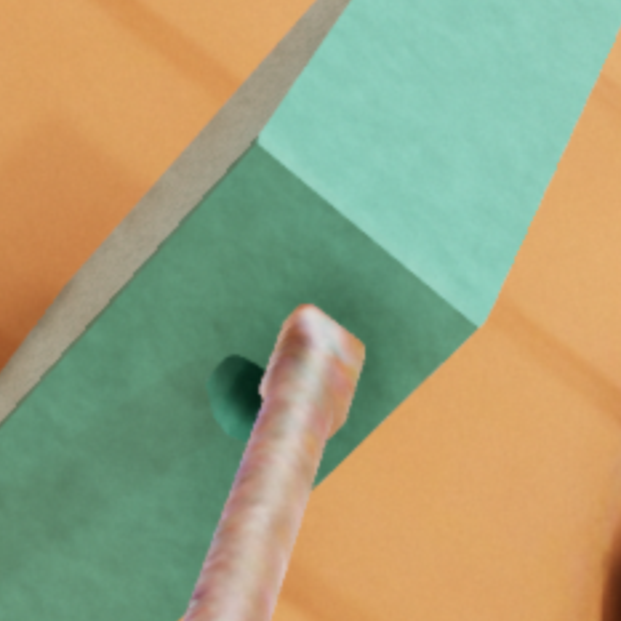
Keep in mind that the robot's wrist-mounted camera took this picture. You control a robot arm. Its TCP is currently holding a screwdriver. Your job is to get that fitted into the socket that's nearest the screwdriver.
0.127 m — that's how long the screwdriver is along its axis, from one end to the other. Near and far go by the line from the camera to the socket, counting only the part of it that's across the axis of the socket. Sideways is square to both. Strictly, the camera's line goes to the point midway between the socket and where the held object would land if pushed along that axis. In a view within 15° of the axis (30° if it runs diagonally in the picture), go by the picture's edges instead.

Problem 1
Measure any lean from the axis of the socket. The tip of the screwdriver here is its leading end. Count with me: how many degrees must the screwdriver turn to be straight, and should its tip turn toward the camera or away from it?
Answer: 8 degrees, toward the camera.
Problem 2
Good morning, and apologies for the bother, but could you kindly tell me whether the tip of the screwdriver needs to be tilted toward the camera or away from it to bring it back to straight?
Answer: Toward
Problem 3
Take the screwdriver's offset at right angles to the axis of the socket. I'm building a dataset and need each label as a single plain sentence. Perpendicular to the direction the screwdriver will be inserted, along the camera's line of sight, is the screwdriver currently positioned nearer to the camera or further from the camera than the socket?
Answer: It is positioned nearer to the camera.
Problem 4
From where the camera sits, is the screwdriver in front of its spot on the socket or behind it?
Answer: in front
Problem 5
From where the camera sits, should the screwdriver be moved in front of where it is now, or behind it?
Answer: behind
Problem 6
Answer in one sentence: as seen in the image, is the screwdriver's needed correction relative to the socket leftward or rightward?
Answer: Its needed correction is leftward.
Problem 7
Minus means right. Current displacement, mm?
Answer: -2 mm
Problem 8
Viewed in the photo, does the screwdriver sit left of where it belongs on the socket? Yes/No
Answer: No
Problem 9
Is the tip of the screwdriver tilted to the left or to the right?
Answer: The tip is tilted to the left.
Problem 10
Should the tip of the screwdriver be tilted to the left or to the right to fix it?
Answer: The tip should be tilted to the right.
